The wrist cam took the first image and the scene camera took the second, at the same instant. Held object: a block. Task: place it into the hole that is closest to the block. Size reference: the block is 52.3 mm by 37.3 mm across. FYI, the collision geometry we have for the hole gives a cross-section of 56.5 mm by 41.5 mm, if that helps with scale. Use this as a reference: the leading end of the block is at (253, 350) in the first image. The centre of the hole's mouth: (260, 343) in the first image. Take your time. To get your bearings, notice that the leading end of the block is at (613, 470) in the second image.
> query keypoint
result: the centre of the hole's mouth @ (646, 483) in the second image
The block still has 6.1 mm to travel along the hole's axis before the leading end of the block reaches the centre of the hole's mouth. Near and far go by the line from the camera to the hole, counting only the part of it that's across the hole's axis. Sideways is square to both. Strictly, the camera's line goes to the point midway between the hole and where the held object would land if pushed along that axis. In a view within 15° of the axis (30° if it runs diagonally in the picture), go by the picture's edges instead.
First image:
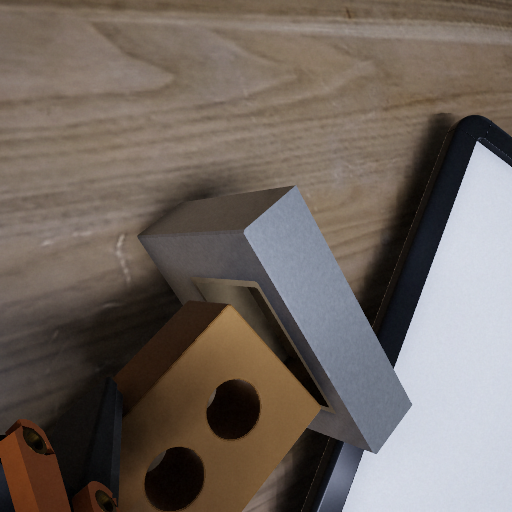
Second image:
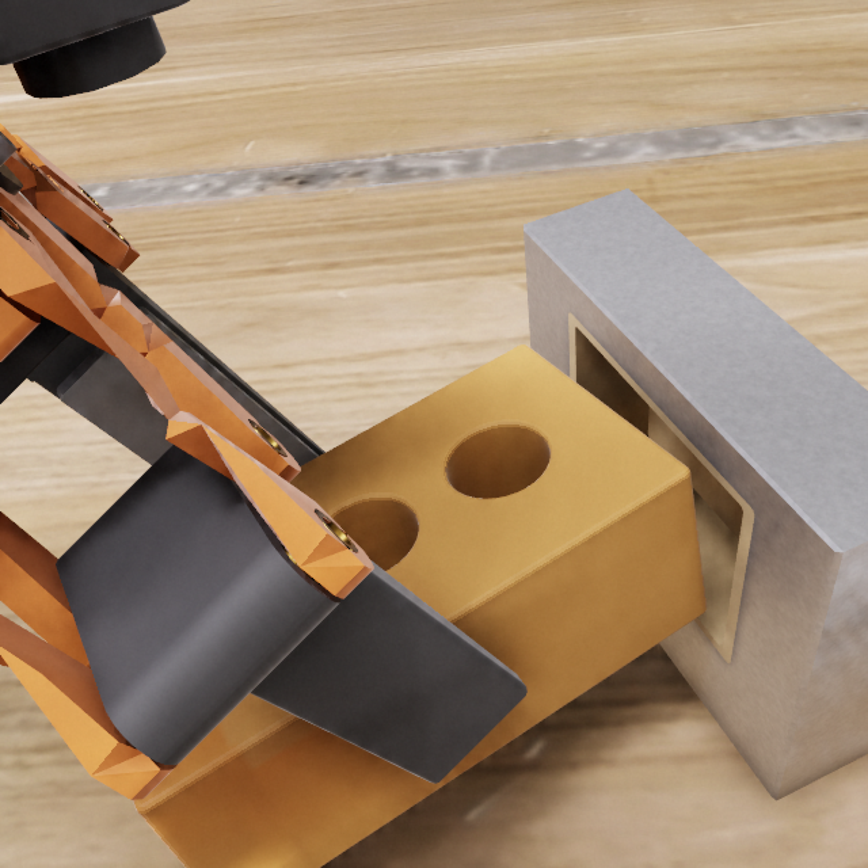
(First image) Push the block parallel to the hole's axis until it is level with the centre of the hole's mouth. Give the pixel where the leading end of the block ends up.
(264, 339)
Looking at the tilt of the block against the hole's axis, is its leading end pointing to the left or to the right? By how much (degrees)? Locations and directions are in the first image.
3° left
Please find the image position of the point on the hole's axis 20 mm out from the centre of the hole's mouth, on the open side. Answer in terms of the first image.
(224, 379)
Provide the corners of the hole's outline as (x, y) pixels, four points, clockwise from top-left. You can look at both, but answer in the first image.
(194, 282), (257, 287), (329, 408), (262, 386)
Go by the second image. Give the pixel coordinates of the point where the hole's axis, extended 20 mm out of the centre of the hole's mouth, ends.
(557, 521)
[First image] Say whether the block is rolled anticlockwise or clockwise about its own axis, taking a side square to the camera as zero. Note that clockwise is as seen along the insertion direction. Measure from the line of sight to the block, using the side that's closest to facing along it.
Clockwise
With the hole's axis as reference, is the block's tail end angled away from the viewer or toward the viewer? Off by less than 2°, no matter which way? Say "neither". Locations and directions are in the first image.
Away
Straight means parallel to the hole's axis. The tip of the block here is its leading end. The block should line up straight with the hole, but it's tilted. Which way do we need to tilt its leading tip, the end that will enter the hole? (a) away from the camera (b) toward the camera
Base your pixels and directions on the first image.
a
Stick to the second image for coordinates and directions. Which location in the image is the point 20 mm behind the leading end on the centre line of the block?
(529, 521)
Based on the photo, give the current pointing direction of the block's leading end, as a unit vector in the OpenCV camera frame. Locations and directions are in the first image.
[0.64, -0.68, 0.36]
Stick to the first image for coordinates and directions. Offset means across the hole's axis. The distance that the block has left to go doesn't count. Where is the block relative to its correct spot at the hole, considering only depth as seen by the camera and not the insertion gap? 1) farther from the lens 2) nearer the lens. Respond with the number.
2
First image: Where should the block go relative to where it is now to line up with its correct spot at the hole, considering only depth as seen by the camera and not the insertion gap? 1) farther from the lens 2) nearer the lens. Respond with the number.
1
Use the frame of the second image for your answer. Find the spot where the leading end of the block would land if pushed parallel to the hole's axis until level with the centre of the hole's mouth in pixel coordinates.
(640, 459)
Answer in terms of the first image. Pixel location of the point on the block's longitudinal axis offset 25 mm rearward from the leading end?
(207, 403)
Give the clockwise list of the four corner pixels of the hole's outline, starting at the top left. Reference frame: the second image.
(575, 325), (743, 508), (722, 649), (577, 465)
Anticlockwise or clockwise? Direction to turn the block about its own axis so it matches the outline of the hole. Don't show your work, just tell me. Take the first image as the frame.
Clockwise
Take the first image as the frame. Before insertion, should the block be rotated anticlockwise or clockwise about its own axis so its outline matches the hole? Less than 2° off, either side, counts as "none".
Clockwise
